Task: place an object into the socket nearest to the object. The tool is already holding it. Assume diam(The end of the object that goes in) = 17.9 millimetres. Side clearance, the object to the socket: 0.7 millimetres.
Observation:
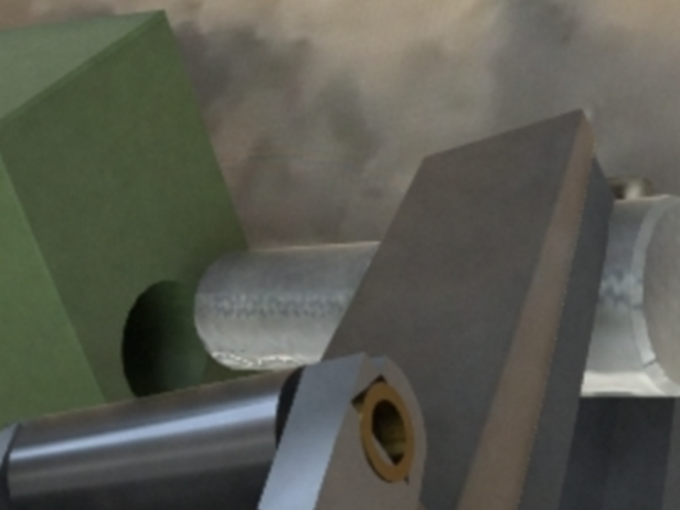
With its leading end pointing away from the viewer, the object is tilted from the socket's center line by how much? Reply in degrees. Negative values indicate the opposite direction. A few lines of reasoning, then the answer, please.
If it were straight, the object would be seen about 52° from end-on
It's seen about 42° from end-on
Its tail end leans 52 - 42 = 10° toward the viewer, so its leading end points away from the viewer
Final answer: 10

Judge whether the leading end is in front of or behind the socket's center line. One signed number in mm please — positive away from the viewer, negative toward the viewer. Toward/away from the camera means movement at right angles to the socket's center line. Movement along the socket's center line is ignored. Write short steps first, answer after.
Leading end at [236, 310], socket at [166, 345]
Gap along the axis ≈ 3.7 mm
Pushed straight in, it lands at [217, 309]
Its miss has a component of 47.7 px away from the viewer
Scale that way ≈ 4.32 px/mm
Offset = 47.7 / 4.32 = 11.0 mm
Final answer: 11.0

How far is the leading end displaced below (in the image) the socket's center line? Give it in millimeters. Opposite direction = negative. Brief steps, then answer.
Leading end at [236, 310], socket at [166, 345]
Gap along the axis ≈ 3.7 mm
Pushed straight in, it lands at [217, 309]
Its miss has a component of 40.9 px toward the top of the picture
Scale that way ≈ 6.66 px/mm
Offset = 40.9 / 6.66 = 6.1 mm
Final answer: -6.1

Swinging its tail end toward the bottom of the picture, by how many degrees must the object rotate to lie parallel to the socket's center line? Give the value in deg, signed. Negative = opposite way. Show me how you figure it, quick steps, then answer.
Leading end at [236, 310]
50 mm back along its center line: [508, 302]
If it were straight, that would be at [540, 326]
The difference has a component of 20.4 px toward the top of the picture
At about 7.84 px/mm, that's 20.4 / 7.84 = 2.6 mm
Its tail end leans asin(2.6 / 50) = 3° that way, so its leading end points toward the bottom of the picture
Final answer: 3

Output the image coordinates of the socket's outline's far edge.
[208, 348]

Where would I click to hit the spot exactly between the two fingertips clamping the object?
[575, 295]

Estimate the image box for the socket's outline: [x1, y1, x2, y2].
[121, 280, 208, 410]

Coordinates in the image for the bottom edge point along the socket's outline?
[161, 411]

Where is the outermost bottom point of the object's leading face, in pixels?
[234, 369]

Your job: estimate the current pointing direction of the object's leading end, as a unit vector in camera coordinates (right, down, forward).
[-0.71, 0.15, 0.69]

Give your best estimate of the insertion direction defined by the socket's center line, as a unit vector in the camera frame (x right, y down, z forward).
[-0.81, 0.07, 0.58]

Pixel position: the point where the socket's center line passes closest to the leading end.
[186, 347]

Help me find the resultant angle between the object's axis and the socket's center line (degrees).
10
